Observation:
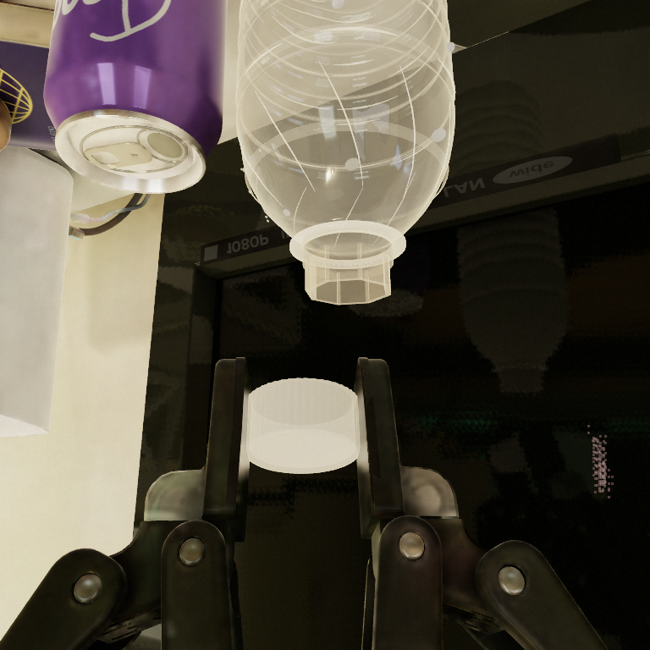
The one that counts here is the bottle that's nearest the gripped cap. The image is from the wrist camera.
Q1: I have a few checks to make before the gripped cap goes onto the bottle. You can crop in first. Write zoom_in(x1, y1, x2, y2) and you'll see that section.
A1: zoom_in(180, 180, 490, 490)
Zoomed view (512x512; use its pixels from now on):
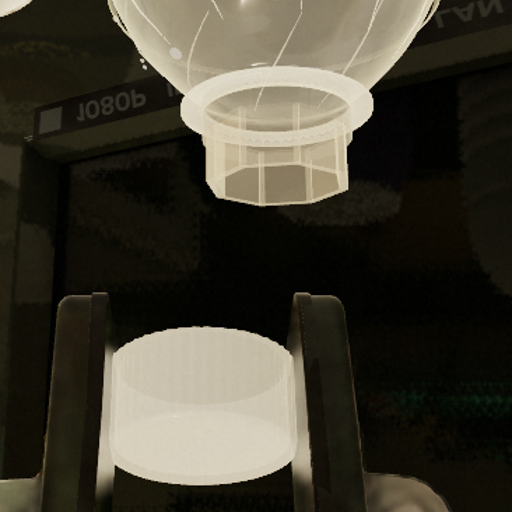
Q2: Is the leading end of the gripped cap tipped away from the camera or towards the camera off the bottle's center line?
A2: away
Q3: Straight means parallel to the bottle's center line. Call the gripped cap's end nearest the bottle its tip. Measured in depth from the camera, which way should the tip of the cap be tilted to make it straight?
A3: Toward the camera
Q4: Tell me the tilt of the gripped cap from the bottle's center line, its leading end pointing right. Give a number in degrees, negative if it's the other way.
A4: -0.7
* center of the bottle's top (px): [279, 185]
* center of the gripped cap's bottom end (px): [202, 370]
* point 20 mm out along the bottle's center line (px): [281, 306]
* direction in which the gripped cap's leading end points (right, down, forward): [-0.02, -0.83, 0.56]
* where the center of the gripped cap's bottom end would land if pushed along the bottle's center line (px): [202, 185]
